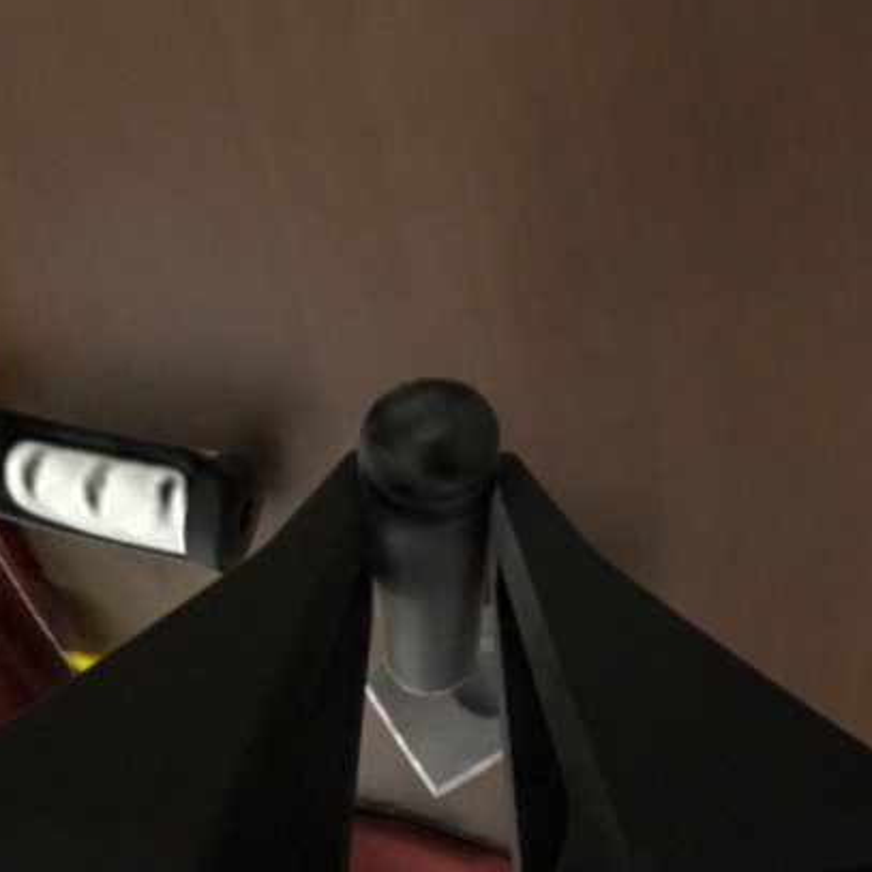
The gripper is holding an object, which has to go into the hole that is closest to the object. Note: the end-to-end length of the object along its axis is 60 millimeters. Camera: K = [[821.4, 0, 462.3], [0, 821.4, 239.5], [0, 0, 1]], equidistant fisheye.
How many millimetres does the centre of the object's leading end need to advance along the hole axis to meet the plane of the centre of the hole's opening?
Unclear when looking along the axis: roughly 21 to 39 mm. A side view would help.
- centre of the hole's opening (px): x=493, y=676
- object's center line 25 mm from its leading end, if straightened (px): x=426, y=621
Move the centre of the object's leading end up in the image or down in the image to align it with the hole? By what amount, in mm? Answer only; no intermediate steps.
3.0 mm up
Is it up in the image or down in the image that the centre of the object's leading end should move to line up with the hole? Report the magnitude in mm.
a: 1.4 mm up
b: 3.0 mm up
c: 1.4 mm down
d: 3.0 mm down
b
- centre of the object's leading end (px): x=430, y=662
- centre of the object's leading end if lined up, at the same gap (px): x=499, y=646
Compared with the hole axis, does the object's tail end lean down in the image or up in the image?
up
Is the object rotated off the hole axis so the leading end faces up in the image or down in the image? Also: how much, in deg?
15° down
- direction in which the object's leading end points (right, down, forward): [-0.02, 0.85, 0.52]
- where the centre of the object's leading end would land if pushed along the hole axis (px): x=432, y=690
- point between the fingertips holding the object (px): x=432, y=484
